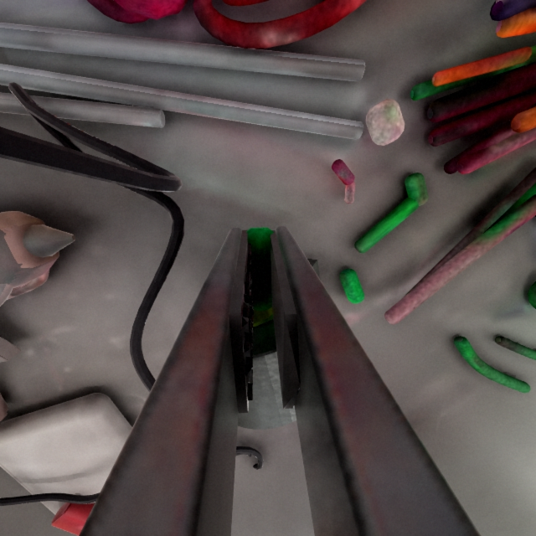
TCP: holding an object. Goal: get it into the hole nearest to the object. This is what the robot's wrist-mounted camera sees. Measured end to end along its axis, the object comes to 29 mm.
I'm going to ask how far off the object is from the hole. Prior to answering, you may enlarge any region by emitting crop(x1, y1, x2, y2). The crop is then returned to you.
crop(200, 190, 380, 370)
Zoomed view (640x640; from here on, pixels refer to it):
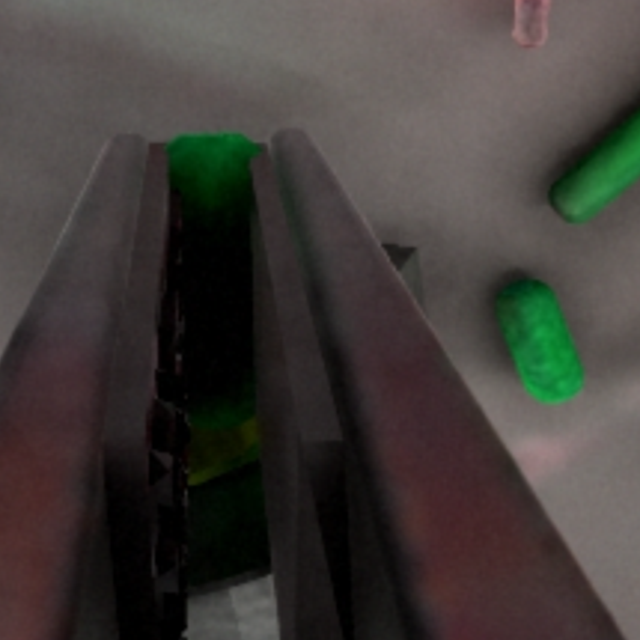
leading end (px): (218, 417)
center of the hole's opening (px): (192, 430)
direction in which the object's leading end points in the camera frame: [0.03, 0.98, 0.21]
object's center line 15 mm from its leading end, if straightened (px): (185, 283)
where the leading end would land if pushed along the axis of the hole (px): (224, 439)
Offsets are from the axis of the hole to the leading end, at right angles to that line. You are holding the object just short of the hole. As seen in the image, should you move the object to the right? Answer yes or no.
No
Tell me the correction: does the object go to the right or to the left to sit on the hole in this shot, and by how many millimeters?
To the left, 3.0 millimeters
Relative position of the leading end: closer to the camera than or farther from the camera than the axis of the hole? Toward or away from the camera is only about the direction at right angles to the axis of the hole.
closer
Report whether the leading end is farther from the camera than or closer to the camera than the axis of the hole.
closer
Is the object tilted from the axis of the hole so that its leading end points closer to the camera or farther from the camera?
closer
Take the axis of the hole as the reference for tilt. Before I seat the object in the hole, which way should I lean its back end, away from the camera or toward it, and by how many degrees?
Toward the camera, by 7 degrees.
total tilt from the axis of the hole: 13°
